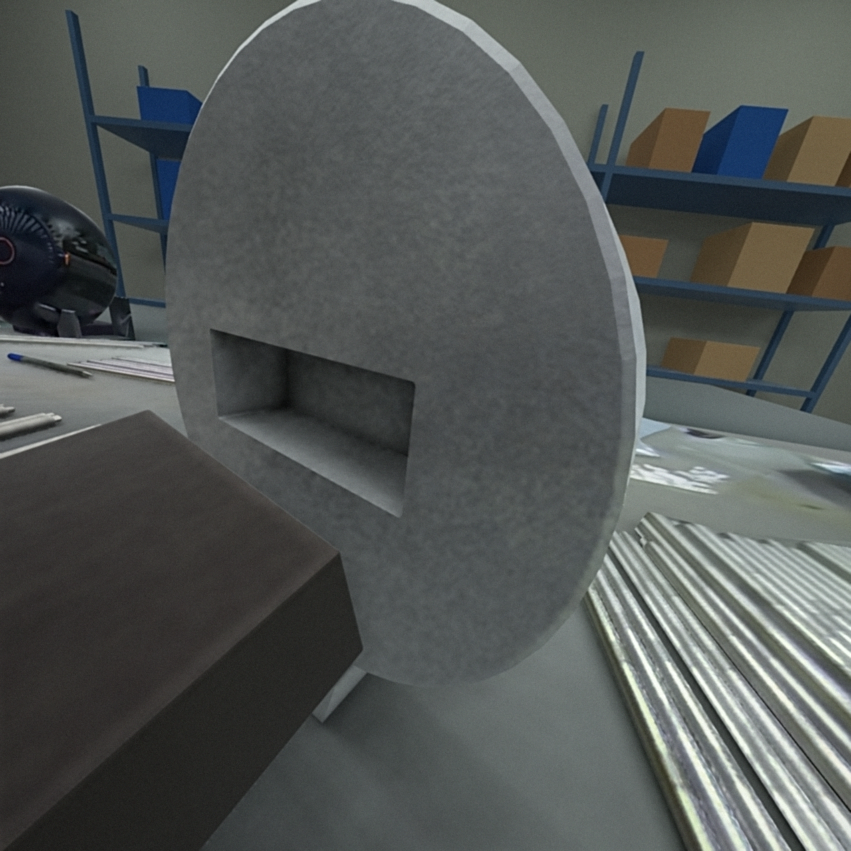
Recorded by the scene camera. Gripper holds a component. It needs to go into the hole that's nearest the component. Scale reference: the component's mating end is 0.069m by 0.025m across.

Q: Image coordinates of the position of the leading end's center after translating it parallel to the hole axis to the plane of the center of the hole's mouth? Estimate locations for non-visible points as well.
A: [300, 482]
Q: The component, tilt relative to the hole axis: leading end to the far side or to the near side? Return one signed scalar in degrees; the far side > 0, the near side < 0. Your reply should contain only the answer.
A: -8
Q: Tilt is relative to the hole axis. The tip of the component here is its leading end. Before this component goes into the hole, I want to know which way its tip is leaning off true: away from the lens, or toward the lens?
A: Toward the lens
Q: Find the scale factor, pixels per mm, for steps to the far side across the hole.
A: 2.5
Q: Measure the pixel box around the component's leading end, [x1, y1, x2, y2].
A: [149, 407, 365, 649]
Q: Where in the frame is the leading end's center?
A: [238, 507]
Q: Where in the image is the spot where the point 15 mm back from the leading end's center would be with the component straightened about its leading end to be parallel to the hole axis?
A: [145, 543]
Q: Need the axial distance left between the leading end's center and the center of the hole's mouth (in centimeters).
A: 1.43
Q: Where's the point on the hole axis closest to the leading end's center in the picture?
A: [219, 417]
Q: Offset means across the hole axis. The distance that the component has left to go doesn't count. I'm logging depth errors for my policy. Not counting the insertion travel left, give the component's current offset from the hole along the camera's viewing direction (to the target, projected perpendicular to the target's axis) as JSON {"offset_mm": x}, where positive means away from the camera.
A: {"offset_mm": 4.3}
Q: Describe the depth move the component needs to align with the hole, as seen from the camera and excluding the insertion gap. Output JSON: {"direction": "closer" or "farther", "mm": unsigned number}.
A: {"direction": "closer", "mm": 4.3}
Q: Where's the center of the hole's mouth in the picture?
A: [287, 405]
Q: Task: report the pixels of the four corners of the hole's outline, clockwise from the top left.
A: [209, 328], [415, 382], [401, 519], [218, 418]
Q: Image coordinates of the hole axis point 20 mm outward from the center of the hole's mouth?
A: [184, 423]
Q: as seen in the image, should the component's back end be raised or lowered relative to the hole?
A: it should be raised.
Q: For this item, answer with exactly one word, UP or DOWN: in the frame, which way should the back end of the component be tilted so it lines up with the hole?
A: UP
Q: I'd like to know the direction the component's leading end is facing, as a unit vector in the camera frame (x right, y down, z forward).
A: [0.60, -0.43, 0.68]
